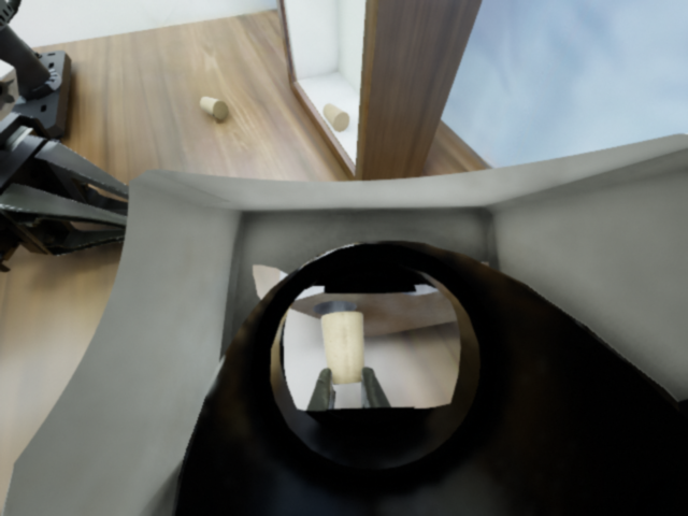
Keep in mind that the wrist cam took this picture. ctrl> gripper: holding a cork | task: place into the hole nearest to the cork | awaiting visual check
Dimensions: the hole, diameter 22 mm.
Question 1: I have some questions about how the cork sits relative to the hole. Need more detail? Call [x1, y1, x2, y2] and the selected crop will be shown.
[300, 290, 420, 410]
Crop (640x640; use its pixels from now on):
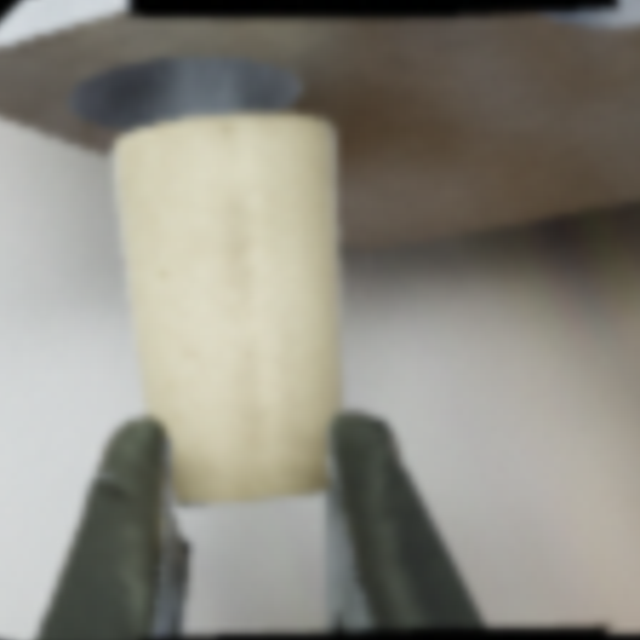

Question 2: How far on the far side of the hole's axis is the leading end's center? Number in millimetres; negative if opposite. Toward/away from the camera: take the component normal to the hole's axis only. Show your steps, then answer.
Leading end at (223, 138), hole at (185, 97)
Gap along the axis ≈ 3.5 mm
Pushed straight in, it lands at (220, 101)
Its miss has a component of 6.2 px away from the camera
Scale that way ≈ 3.37 px/mm
Offset = 6.2 / 3.37 = 1.8 mm
=> 1.8

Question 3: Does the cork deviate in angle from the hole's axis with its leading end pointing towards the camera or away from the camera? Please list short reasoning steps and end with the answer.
If it were straight, the cork would be seen about 73° from end-on
It's seen about 79° from end-on
Its tail end leans 79 - 73 = 6° away from the camera, so its leading end points towards the camera
=> Towards

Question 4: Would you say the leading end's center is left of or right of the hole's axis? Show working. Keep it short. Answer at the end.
Leading end at (223, 138), hole at (185, 97)
Gap along the axis ≈ 3.5 mm
Pushed straight in, it lands at (220, 101)
Its miss has a component of 35.4 px right
Scale that way ≈ 10.51 px/mm
Offset = 35.4 / 10.51 = 3.4 mm
=> Right

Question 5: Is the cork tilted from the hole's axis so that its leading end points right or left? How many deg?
1° left
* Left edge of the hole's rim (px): (67, 104)
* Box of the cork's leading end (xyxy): [112, 111, 333, 160]
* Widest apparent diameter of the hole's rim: 233 px
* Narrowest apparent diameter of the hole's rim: 76 px
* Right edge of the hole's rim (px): (302, 90)
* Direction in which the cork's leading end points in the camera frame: [-0.08, -0.91, 0.41]
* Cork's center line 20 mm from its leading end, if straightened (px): (236, 364)
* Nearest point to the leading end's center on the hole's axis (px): (186, 134)
